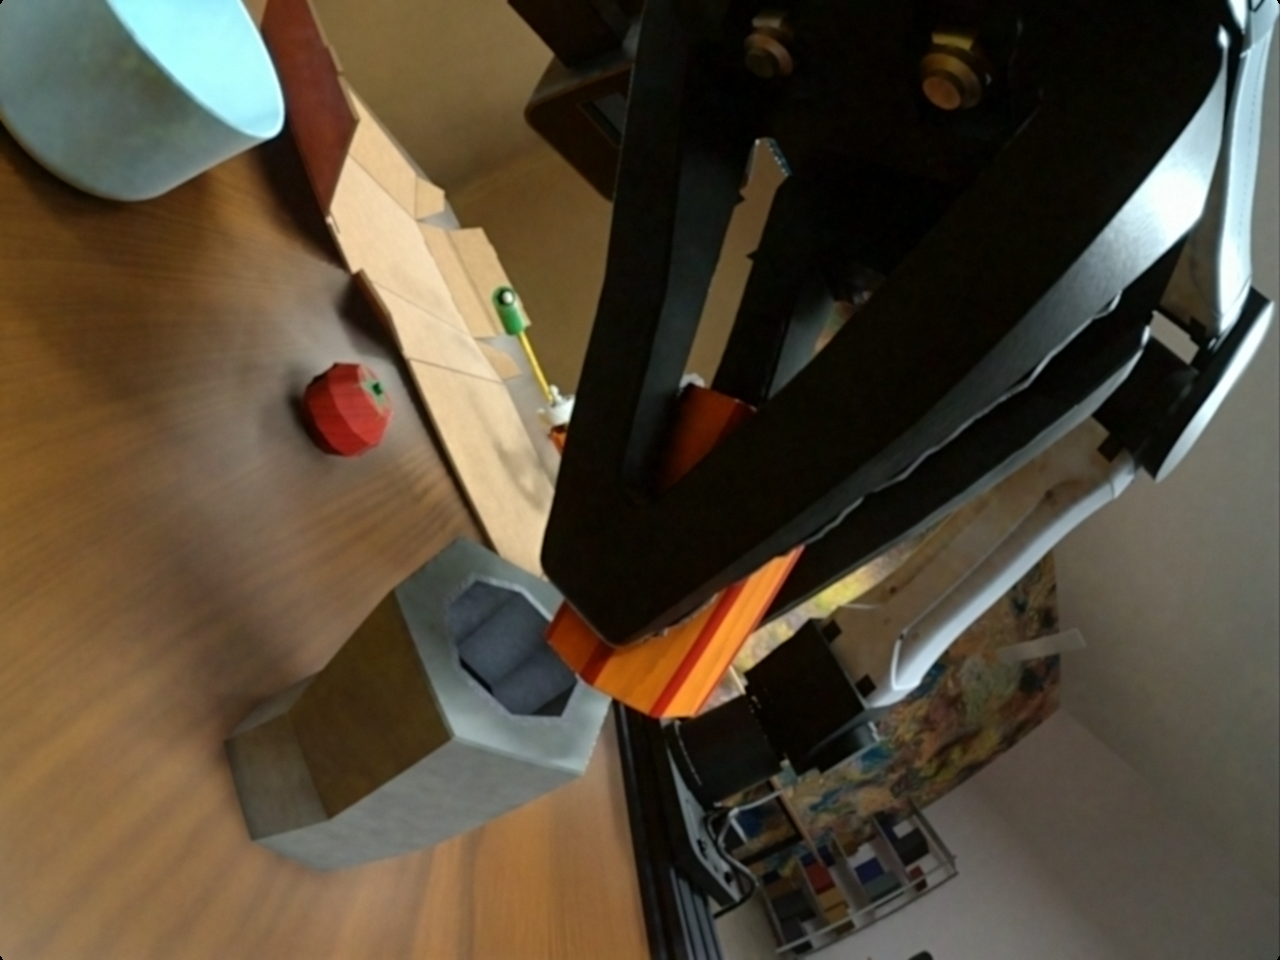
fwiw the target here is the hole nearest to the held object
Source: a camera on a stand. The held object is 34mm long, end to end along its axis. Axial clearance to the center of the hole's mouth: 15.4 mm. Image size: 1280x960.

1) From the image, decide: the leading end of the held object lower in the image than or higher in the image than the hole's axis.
lower

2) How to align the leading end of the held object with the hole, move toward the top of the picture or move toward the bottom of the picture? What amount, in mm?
11 mm up

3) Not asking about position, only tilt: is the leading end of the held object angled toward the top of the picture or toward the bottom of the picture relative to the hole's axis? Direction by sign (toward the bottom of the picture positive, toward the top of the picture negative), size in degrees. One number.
21.0

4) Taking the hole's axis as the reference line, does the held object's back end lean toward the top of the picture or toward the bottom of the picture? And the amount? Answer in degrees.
21.0° up

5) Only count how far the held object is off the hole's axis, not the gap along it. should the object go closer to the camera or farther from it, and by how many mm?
farther from the camera, 4 mm

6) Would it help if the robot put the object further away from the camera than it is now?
Yes

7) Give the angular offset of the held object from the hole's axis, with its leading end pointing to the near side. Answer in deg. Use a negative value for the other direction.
10.9

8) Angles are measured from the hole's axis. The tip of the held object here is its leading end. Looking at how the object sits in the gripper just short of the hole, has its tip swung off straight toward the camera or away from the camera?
Its tip has swung 10.9° toward the camera.
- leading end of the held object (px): (622, 665)
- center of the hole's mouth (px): (516, 647)
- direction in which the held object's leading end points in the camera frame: [-0.49, 0.87, 0.05]
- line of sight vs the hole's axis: 51.4°
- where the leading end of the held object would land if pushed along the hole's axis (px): (545, 717)
